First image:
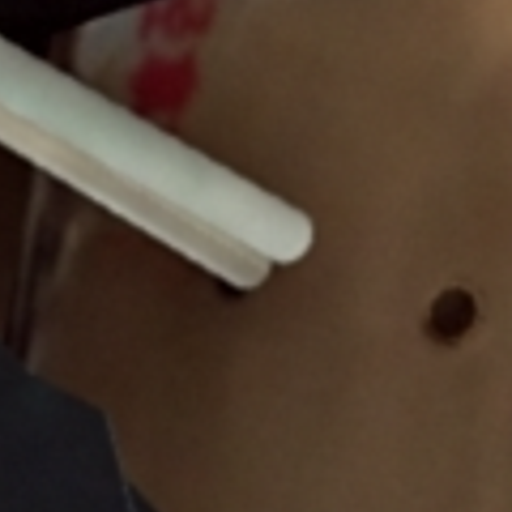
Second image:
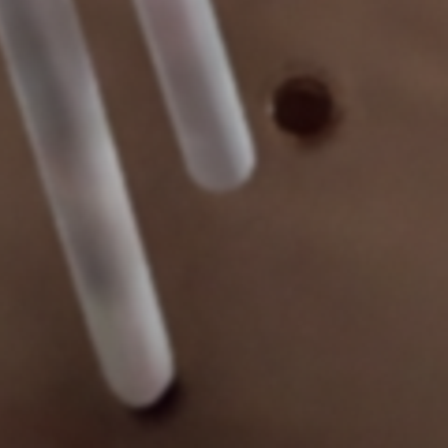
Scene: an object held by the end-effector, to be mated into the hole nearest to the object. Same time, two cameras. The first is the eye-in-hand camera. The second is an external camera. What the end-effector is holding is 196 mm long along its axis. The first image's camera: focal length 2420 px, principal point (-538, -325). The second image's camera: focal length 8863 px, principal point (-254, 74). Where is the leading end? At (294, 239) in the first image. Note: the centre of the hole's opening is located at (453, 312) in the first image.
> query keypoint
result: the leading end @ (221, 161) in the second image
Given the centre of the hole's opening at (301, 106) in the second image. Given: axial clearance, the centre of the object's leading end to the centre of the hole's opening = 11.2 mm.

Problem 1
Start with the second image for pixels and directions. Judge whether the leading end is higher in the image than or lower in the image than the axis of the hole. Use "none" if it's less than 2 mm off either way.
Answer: Lower
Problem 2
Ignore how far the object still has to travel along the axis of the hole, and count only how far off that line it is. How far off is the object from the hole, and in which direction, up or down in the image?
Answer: 7 mm down
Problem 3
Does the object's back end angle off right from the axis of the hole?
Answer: No
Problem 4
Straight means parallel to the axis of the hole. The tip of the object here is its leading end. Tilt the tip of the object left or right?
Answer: Left
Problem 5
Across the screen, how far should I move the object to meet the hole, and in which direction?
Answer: 6 mm to the right
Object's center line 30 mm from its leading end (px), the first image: (61, 105)
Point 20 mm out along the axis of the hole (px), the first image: (310, 240)
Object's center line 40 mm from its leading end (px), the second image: (175, 12)
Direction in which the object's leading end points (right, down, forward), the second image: [0.13, 0.25, 0.96]
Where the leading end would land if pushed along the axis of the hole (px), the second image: (222, 201)
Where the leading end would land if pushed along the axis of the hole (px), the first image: (371, 278)
